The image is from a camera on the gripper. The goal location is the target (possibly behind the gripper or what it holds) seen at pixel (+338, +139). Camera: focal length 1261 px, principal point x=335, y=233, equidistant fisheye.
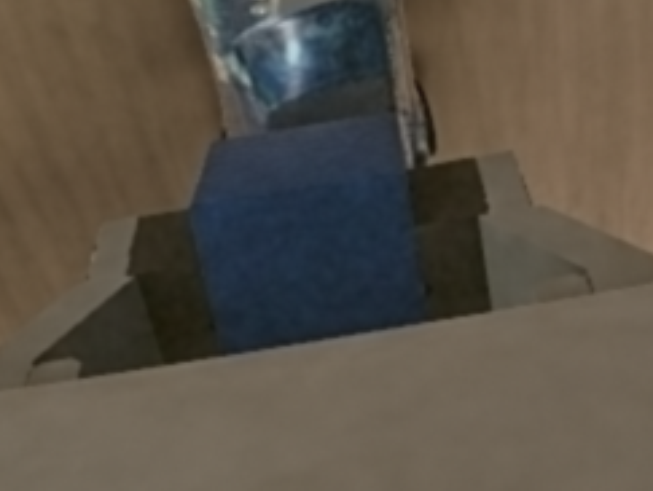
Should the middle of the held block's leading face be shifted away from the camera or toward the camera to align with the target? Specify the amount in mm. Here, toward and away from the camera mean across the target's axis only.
5.6 mm away
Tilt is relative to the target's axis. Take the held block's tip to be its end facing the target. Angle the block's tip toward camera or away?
toward
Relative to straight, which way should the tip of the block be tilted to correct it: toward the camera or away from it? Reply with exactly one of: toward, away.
toward
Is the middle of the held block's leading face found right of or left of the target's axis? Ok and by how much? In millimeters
6.3 mm left
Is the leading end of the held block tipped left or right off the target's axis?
Right
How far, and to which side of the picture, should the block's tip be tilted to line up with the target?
7° to the left
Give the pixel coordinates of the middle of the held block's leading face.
x=318, y=212
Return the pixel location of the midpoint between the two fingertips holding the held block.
x=318, y=227
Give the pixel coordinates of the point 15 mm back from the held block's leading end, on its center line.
x=316, y=256
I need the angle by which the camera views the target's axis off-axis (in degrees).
44
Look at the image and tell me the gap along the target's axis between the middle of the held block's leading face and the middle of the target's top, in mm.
17.9
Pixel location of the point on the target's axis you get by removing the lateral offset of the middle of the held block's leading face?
x=372, y=222
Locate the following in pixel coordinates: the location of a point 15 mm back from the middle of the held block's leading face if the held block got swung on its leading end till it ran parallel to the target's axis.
x=348, y=293
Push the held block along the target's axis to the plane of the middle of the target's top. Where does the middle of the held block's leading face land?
x=287, y=128
